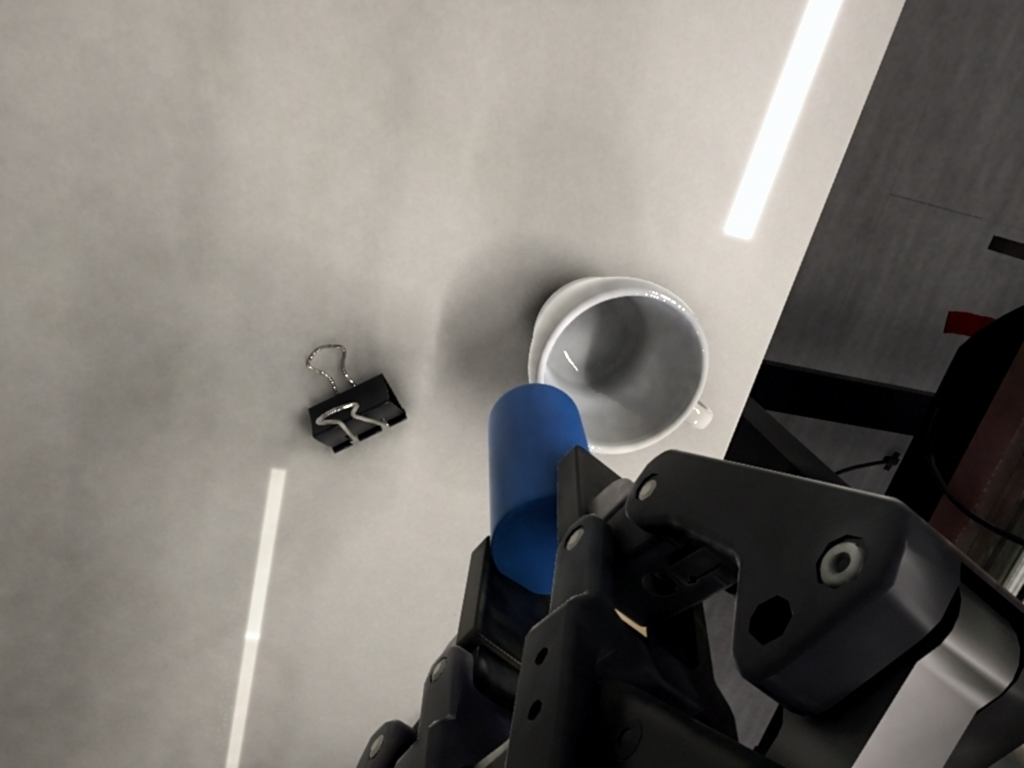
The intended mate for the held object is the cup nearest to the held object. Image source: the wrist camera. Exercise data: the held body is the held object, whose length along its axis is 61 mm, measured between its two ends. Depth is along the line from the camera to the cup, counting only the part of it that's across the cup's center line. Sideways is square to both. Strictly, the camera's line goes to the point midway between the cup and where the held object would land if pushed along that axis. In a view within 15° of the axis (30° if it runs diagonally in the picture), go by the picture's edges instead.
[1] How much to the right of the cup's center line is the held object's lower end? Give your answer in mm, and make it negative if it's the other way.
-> -33.2

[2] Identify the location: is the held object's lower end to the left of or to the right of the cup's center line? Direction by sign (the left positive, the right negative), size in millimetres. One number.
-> +33.2
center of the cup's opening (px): [623, 375]
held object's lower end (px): [534, 424]
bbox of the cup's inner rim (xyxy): [543, 296, 701, 447]
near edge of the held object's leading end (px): [510, 388]
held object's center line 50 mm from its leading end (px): [548, 520]
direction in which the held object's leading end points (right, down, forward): [-0.04, -0.43, 0.90]
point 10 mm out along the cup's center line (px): [633, 387]
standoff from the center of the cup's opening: 18.2 mm
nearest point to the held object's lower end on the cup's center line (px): [641, 397]
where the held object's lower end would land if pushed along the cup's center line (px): [523, 400]
